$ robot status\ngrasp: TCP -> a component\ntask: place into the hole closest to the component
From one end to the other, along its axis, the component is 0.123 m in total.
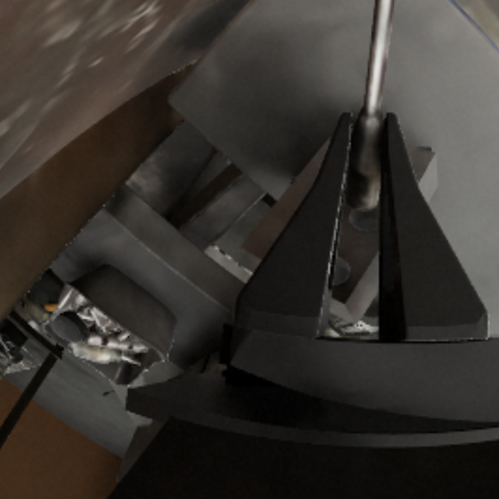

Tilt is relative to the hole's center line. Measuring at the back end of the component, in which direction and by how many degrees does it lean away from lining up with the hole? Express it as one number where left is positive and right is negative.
-14°
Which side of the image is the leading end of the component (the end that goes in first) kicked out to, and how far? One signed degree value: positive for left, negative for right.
14°
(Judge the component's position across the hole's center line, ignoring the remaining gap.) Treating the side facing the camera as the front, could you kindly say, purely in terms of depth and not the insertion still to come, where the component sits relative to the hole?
Behind it
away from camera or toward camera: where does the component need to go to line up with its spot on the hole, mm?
toward camera, 4.0 mm
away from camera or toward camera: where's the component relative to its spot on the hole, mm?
away from camera, 4.0 mm
